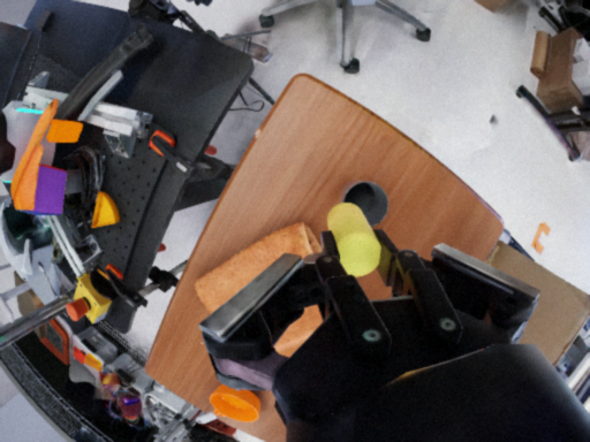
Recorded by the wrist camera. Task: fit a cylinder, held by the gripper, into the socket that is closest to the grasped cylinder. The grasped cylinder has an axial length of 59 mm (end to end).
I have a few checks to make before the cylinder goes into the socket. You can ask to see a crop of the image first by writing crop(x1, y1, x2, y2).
crop(260, 120, 410, 270)
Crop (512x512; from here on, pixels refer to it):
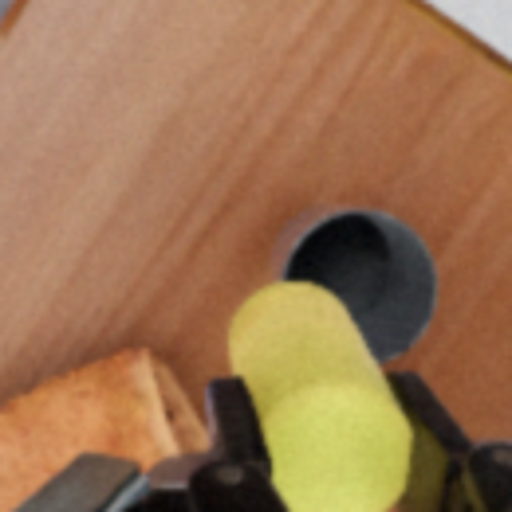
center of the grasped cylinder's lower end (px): (291, 340)
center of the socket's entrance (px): (360, 289)
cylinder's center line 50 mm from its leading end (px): (325, 439)
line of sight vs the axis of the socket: 12°
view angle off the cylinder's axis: 23°
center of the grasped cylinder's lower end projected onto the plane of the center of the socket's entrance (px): (281, 316)
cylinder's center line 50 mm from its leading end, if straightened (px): (311, 392)
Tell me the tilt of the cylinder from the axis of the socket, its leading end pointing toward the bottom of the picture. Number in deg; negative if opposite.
-10
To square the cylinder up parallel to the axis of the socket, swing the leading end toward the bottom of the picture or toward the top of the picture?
down
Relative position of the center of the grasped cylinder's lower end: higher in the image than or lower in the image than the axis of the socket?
lower
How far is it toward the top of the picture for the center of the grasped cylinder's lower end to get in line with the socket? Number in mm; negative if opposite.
8.1
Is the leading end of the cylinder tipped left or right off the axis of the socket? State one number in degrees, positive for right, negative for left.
-4
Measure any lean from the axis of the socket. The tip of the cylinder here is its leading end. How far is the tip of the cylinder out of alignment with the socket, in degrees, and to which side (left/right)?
4 degrees, left
